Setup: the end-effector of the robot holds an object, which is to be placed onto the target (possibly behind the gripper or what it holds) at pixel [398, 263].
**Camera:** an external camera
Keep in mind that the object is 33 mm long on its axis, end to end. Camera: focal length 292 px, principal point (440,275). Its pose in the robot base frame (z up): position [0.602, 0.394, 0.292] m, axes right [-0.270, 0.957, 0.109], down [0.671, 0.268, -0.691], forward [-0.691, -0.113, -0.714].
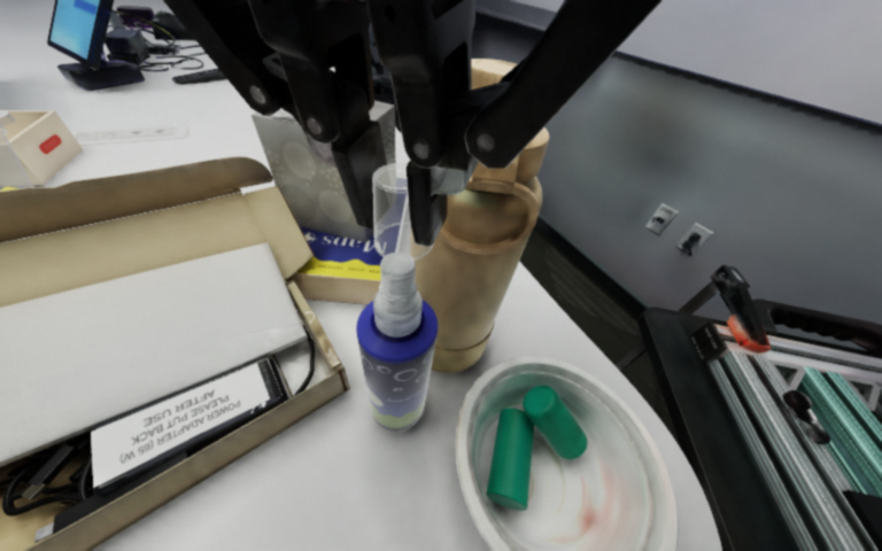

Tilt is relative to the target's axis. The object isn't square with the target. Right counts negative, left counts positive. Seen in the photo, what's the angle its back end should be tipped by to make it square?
-4°

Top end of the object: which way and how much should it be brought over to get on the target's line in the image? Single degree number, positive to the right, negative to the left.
4°

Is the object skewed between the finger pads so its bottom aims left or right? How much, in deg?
0°

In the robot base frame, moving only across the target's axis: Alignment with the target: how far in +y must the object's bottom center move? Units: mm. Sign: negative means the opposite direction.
-2.5

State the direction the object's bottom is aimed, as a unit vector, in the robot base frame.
[-0.03, 0.06, -1.00]

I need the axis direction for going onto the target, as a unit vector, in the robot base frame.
[0.00, 0.00, -1.00]

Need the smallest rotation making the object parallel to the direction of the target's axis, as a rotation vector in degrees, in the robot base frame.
[-3, -2, 0]

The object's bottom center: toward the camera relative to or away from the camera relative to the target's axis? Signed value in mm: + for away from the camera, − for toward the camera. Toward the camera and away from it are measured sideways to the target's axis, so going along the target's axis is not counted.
0.0

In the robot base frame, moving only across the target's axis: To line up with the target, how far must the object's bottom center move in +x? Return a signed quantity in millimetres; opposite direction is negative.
+1.0

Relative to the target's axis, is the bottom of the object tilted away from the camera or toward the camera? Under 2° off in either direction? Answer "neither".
neither

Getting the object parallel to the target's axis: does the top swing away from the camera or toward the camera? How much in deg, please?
1° away
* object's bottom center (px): (404,241)
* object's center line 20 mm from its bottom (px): (402,204)
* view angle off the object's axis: 50°
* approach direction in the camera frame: [-0.11, 0.69, 0.71]
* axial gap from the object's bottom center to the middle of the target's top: 14.0 mm
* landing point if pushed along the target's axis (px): (403,263)
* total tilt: 4°
